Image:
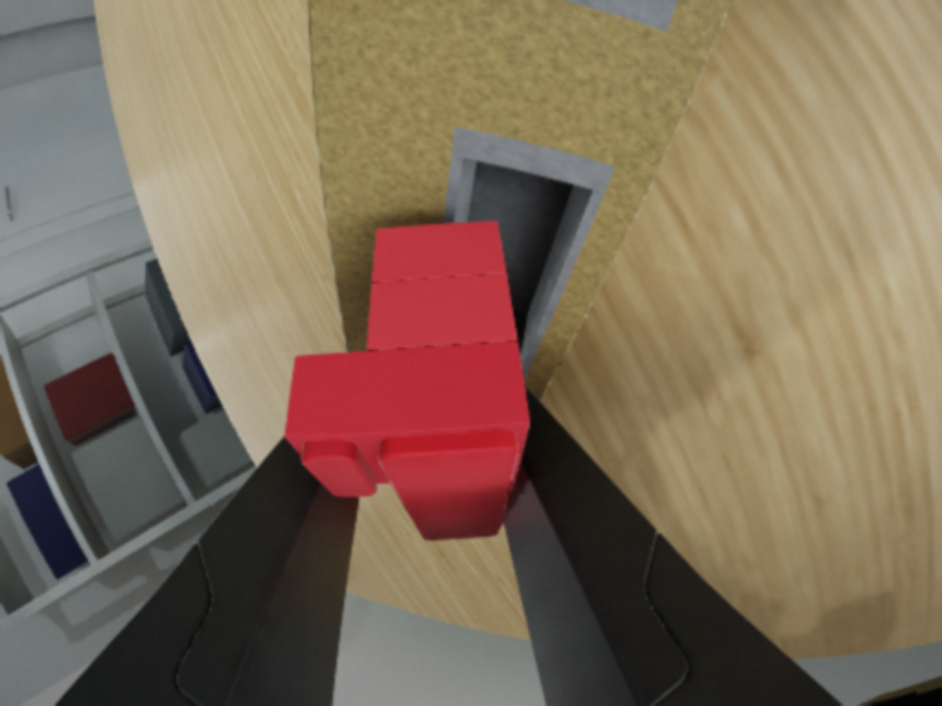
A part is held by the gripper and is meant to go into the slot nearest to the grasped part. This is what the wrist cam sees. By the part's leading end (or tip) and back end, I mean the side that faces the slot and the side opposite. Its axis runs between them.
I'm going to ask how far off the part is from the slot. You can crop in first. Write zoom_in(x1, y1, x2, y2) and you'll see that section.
zoom_in(200, 0, 750, 550)
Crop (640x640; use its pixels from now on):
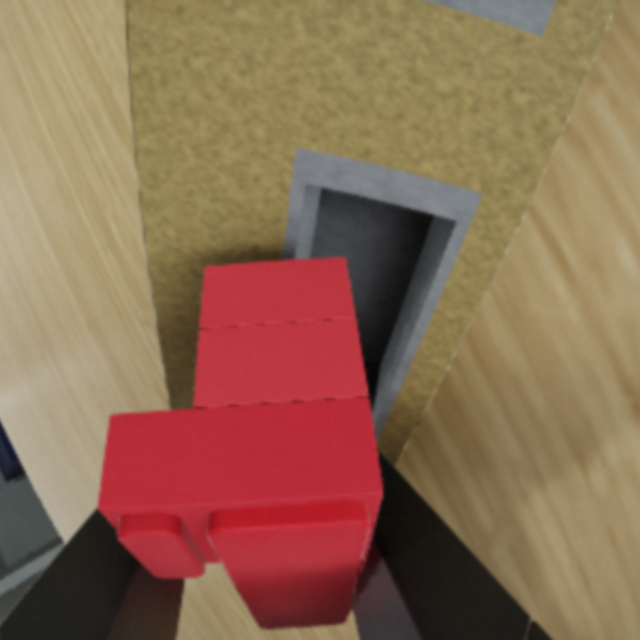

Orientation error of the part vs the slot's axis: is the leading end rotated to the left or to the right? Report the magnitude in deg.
Left, 16°

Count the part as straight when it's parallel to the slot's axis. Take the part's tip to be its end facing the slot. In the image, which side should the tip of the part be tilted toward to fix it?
Right

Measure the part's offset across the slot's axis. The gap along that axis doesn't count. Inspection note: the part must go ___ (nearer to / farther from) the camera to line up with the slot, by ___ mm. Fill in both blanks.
Nearer to, 4.7 mm

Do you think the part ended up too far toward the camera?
No

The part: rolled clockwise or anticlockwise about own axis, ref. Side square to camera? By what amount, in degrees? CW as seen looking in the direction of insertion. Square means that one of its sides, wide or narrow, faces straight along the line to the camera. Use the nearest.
Anticlockwise, 1°

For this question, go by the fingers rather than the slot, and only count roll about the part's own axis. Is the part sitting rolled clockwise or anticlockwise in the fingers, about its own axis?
Anticlockwise

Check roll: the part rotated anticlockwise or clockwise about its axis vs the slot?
Anticlockwise

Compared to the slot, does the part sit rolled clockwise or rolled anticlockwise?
Anticlockwise

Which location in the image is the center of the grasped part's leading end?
x=285, y=385

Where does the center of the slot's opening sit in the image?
x=345, y=340

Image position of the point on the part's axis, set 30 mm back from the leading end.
x=297, y=589

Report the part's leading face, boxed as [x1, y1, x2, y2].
[204, 256, 345, 465]

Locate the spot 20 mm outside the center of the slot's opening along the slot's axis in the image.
x=318, y=456

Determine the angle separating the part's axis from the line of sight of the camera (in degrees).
54°

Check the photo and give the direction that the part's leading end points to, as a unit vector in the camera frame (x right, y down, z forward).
[-0.07, -0.83, 0.55]

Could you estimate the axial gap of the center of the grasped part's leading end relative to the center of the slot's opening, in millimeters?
7.4 mm

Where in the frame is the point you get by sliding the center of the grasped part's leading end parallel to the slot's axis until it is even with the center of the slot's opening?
x=296, y=348
